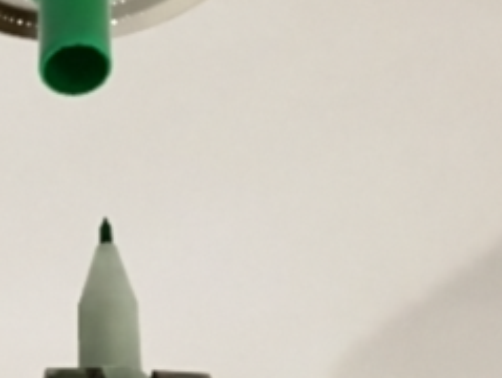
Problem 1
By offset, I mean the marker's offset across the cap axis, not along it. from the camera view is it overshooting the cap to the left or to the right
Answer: to the right
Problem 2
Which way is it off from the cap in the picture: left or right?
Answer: Right
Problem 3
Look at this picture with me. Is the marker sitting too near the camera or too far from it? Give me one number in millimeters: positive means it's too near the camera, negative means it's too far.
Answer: -5.3 mm
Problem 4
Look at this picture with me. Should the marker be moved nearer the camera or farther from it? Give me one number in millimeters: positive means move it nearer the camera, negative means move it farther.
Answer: +5.3 mm
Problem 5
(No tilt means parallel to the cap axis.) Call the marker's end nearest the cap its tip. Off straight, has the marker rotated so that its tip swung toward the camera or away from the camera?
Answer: Toward the camera
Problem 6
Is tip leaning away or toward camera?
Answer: toward
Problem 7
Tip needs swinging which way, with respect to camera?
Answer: Away from the camera.
